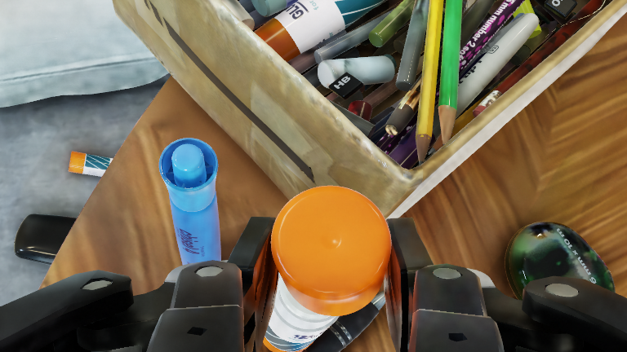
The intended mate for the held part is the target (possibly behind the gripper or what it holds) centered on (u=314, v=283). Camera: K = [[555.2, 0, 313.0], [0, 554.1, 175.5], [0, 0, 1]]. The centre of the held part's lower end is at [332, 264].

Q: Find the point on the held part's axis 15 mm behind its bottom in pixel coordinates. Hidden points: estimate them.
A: [333, 250]

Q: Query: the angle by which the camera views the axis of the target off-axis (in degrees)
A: 15

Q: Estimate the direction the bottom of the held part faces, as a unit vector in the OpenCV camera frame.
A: [0.03, 0.37, 0.93]

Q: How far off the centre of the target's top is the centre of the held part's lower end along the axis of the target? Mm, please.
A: Can't tell exactly from nearly end-on: about 25 to 44 mm. A look from the side would settle it.

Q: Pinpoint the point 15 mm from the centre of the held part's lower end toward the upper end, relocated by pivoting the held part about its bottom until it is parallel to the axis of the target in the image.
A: [343, 249]

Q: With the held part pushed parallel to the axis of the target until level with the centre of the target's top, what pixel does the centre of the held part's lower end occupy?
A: [314, 290]

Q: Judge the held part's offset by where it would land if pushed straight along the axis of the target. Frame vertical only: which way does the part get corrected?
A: Toward the top

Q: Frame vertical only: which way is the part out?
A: Toward the bottom

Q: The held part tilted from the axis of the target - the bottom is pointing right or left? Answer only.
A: right

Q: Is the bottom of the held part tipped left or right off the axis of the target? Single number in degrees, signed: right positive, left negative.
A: 10

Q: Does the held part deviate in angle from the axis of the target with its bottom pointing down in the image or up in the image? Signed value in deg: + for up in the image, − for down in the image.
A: 1

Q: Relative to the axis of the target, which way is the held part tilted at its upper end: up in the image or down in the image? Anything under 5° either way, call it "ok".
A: ok

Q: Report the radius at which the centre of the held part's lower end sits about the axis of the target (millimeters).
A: 2.3
